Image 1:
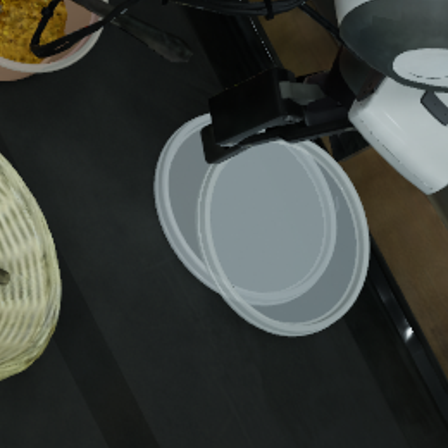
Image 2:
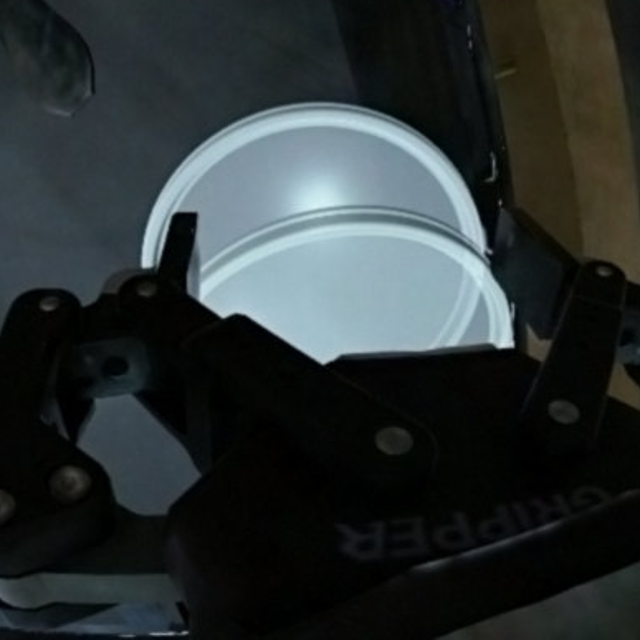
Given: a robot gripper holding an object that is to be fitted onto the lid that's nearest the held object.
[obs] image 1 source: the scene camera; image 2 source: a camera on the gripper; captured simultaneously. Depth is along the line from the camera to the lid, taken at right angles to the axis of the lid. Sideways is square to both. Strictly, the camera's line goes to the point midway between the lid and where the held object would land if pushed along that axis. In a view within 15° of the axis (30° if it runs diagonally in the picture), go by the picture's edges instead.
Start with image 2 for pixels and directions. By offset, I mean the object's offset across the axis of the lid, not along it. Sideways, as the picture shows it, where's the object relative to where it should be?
Too far right
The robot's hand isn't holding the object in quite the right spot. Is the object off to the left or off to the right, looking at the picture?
It's off to the right.
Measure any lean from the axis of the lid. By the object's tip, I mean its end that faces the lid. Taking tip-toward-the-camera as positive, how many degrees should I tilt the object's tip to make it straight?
-10 degrees
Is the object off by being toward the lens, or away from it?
Away from the lens, 24.5 mm.
